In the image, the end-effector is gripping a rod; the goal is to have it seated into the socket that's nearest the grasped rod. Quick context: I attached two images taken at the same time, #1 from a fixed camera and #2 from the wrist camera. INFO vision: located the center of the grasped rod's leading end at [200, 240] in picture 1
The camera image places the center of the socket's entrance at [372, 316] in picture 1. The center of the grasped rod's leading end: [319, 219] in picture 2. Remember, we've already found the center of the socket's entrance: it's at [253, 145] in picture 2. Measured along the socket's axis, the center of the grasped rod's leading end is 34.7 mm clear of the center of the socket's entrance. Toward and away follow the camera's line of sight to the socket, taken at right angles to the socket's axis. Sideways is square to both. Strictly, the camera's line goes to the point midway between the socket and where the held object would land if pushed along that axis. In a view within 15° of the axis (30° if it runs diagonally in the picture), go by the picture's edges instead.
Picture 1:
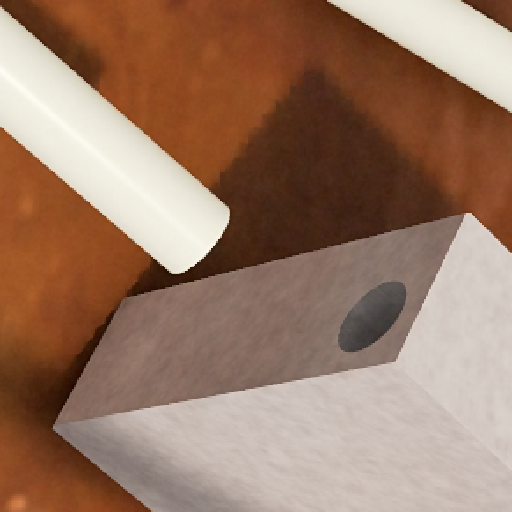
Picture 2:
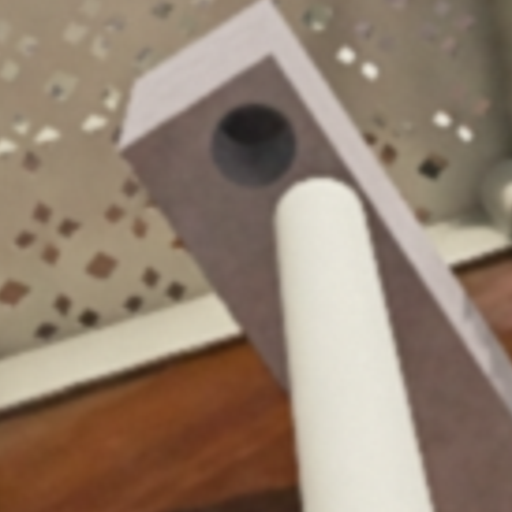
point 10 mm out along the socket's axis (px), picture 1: [336, 283]
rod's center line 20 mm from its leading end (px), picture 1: [119, 170]
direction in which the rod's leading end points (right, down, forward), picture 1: [0.71, 0.61, 0.35]
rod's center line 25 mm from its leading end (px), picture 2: [330, 287]
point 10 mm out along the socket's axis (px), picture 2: [254, 161]
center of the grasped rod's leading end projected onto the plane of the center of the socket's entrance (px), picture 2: [310, 158]
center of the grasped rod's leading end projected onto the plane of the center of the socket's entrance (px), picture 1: [326, 355]
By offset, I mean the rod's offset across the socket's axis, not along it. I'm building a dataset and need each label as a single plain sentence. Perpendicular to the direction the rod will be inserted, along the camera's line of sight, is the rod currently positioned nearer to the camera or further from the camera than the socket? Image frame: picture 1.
It is positioned further from the camera.
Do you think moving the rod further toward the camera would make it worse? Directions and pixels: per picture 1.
No
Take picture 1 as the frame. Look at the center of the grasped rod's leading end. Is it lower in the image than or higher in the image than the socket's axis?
lower
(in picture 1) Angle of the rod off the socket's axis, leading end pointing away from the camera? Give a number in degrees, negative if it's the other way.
-5
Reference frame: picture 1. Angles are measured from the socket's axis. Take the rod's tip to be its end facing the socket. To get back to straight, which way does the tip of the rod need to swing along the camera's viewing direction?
Away from the camera
